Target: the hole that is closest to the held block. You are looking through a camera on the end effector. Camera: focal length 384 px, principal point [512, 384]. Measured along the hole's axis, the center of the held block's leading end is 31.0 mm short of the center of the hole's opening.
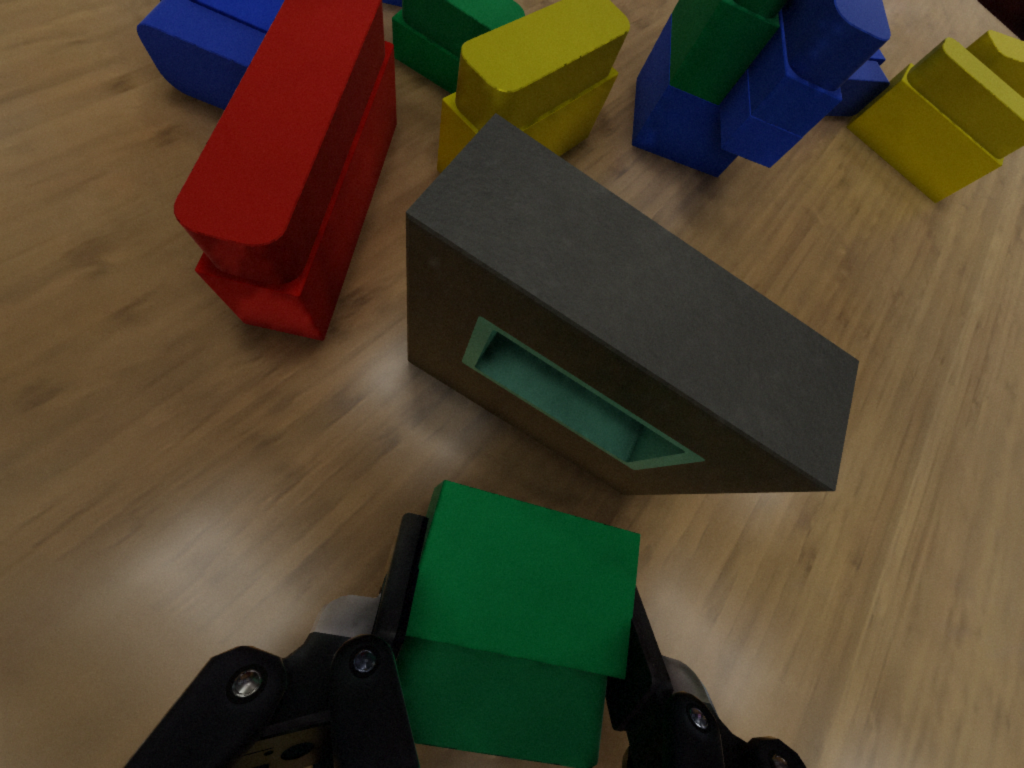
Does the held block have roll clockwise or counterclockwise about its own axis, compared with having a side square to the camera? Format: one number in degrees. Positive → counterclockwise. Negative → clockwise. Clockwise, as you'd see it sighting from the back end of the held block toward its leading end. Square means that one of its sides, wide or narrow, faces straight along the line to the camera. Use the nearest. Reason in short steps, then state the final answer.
Across its leading end, its midline runs from [438, 483] to [615, 532]
Square to the camera, that would run from [440, 487] to [627, 532]
So it's rolled about 18° clockwise
Answer: -18
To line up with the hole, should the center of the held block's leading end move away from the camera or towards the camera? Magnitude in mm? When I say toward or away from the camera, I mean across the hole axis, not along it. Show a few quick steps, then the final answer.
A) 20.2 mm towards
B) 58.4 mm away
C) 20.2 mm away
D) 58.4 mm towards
Leading end at [531, 509], hole at [569, 405]
Gap along the axis ≈ 31.0 mm
Pushed straight in, it lands at [570, 430]
Its miss has a component of 21.6 px away from the camera
Scale that way ≈ 1.07 px/mm
Offset = 21.6 / 1.07 = 20.2 mm
Answer: A
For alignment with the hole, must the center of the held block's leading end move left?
Yes
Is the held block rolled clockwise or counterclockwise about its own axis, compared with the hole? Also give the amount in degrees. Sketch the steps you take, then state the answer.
Across its leading end, its midline runs from [438, 483] to [615, 532]
Matched to the hole, that would run from [438, 484] to [616, 532]
So it's rolled about 1° clockwise
Answer: Clockwise, 1 degree
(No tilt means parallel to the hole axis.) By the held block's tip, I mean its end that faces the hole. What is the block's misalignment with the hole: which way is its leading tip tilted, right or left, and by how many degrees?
Left, 15 degrees
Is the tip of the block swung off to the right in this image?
No.
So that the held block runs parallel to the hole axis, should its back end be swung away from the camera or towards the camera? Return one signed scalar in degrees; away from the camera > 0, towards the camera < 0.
-1
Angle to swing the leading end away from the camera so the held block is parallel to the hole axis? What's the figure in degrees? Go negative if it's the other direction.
1
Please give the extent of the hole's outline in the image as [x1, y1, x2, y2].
[474, 328, 686, 462]
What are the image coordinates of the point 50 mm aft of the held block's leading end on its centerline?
[494, 690]
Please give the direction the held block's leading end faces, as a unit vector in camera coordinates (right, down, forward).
[0.23, -0.90, 0.38]
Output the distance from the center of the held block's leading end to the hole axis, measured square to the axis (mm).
20.6 mm
